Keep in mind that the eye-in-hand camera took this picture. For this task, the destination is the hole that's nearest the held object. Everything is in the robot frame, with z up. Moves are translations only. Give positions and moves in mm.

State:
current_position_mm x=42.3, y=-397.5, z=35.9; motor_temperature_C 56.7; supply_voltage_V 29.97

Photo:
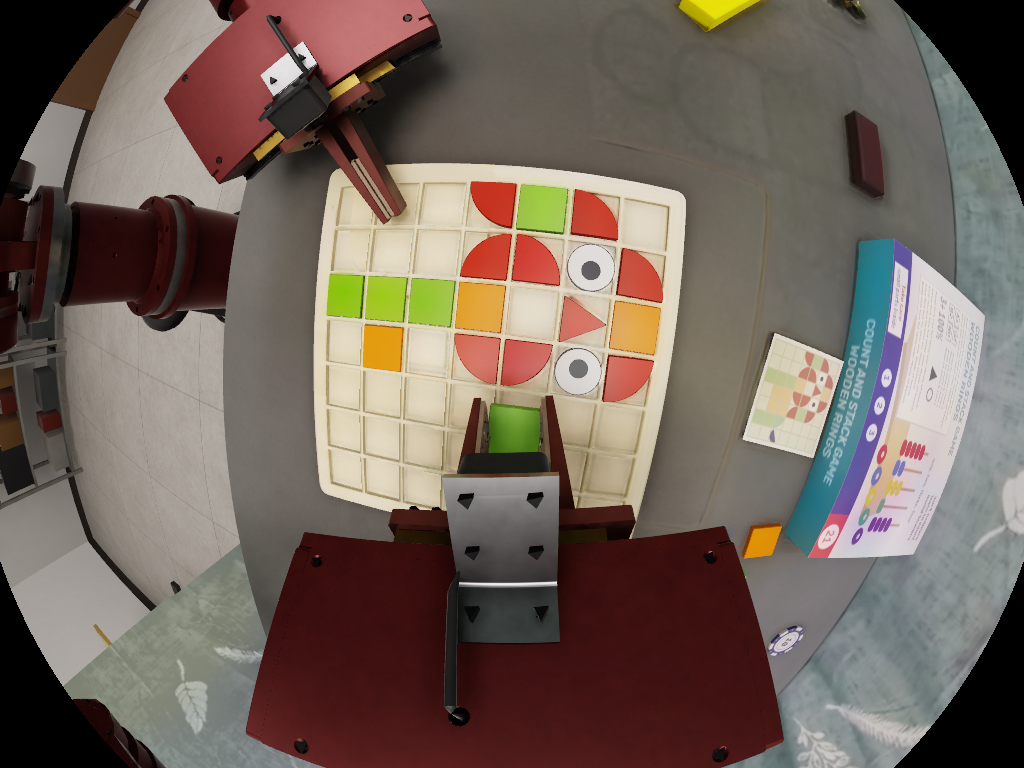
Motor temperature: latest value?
56.7 C
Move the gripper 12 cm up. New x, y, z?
x=42.3, y=-397.5, z=155.9
